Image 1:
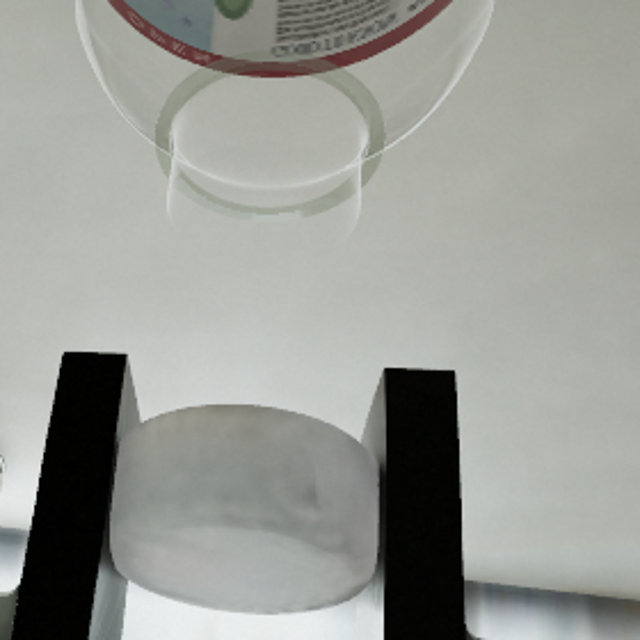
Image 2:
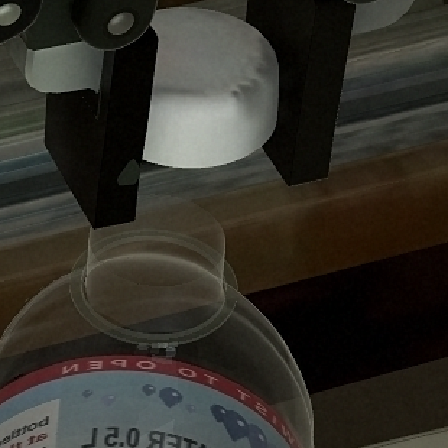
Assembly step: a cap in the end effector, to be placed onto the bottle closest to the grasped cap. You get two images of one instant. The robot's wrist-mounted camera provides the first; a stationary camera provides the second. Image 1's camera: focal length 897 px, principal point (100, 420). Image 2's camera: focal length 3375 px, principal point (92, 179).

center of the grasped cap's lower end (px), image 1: (243, 471)
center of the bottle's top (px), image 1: (260, 211)
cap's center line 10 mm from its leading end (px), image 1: (237, 558)
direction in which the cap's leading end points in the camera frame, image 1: [0.15, -0.86, 0.50]
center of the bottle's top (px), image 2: (157, 239)
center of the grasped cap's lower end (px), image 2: (185, 114)
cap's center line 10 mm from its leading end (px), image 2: (189, 62)
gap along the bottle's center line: 31.0 mm
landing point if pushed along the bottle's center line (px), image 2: (173, 261)
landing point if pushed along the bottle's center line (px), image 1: (263, 242)
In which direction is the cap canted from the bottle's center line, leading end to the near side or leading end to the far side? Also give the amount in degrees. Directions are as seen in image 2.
near side, 3 deg
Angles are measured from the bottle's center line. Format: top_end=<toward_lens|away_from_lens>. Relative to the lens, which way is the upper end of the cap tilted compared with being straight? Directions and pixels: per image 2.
top_end=away_from_lens
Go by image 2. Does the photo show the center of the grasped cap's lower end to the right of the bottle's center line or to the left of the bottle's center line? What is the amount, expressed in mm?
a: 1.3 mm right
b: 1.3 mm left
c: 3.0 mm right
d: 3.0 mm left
c
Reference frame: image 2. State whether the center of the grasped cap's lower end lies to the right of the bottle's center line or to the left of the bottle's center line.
right
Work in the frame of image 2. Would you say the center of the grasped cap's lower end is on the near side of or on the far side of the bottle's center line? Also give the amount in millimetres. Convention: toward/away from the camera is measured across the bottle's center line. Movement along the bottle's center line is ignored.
near side, 4.8 mm
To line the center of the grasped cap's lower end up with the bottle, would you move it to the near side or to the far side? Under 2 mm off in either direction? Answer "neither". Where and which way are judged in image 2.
far side
